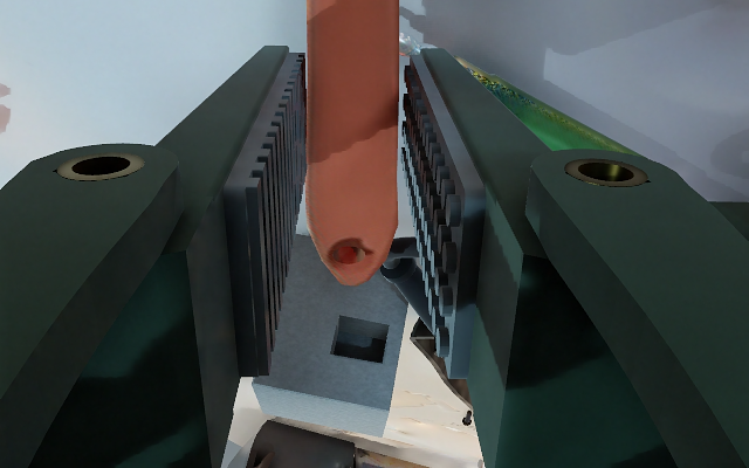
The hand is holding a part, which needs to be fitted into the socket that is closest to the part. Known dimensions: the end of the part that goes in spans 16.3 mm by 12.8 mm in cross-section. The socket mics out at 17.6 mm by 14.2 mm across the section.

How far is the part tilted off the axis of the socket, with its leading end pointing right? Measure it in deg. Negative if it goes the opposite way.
-0.7
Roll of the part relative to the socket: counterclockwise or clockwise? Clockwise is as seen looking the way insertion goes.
counterclockwise
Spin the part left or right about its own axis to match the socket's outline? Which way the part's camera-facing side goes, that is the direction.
left
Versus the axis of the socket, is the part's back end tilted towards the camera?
no
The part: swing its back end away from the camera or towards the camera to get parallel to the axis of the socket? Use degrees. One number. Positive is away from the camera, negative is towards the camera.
-4.9
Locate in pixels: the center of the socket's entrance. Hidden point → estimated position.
(360, 339)
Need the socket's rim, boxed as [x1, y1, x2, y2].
[329, 314, 389, 364]
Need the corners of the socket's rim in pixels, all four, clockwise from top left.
(338, 314), (389, 324), (382, 364), (329, 354)
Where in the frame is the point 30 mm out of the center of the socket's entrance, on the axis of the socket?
(363, 304)
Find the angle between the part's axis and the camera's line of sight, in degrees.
31.2
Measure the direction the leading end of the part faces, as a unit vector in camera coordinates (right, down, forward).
[-0.07, 0.56, 0.83]
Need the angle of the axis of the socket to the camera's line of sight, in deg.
19.9
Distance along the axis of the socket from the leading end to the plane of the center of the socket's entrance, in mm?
55.2 mm
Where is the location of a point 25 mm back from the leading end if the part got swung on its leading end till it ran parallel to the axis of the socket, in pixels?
(353, 216)
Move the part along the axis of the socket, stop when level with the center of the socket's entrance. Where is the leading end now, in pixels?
(348, 338)
